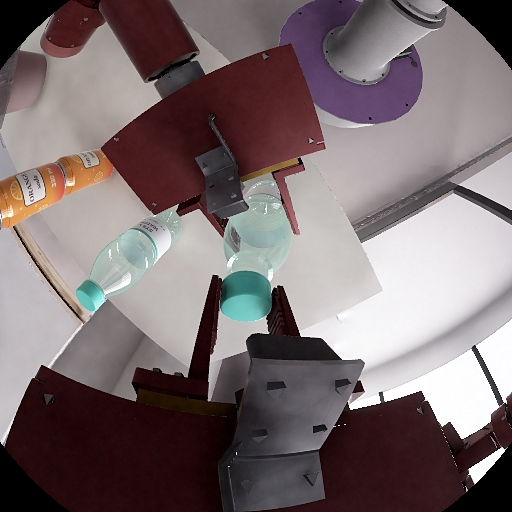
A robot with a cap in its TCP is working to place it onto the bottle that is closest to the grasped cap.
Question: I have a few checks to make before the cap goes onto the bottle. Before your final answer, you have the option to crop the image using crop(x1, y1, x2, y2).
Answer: crop(190, 220, 300, 330)
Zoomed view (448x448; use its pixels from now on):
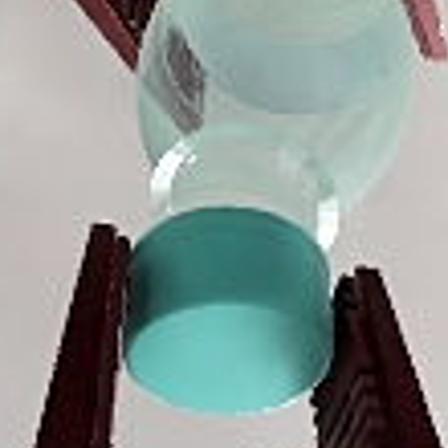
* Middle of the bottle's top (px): (242, 211)
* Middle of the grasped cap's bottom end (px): (227, 277)
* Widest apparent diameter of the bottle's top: 191 px
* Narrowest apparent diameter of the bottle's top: 156 px
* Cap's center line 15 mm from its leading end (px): (227, 352)
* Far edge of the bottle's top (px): (224, 283)
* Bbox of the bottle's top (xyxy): [149, 127, 338, 286]
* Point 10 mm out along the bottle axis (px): (234, 244)
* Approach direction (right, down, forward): [0.12, -0.49, 0.86]
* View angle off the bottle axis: 35°
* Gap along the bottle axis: 0.0160 m
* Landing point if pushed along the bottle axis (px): (241, 222)

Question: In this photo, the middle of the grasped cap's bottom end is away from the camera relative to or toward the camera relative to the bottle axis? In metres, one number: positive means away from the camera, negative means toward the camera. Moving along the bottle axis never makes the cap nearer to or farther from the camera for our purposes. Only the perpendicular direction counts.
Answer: 0.0024

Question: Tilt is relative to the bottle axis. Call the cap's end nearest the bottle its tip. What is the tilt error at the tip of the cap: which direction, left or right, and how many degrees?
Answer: Left, 11°

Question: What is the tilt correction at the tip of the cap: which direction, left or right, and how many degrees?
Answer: Right, 11°

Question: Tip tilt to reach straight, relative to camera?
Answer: 10° away from the camera.

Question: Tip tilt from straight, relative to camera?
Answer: 10° toward the camera.
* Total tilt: 14°
